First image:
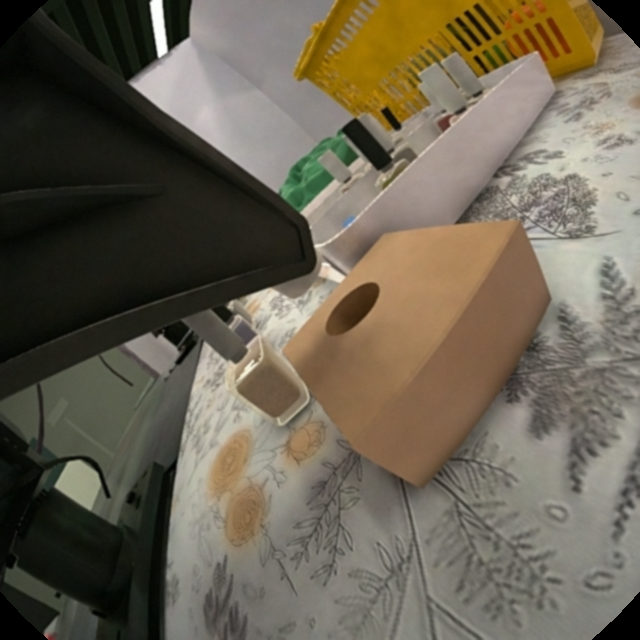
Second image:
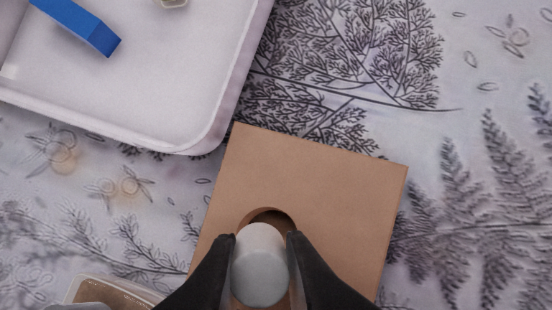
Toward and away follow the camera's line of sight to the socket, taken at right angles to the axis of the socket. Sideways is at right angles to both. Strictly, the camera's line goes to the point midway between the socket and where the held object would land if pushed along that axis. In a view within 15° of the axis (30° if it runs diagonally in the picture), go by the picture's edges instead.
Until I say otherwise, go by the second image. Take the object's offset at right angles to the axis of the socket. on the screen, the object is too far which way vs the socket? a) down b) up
a
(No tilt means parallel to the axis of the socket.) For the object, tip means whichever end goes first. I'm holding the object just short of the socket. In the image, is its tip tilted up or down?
Up
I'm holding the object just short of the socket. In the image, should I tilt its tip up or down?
Down
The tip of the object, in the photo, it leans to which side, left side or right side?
left
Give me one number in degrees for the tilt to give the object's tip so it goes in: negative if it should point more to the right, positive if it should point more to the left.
-8°
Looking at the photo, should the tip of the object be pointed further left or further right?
It should be pointed further right.
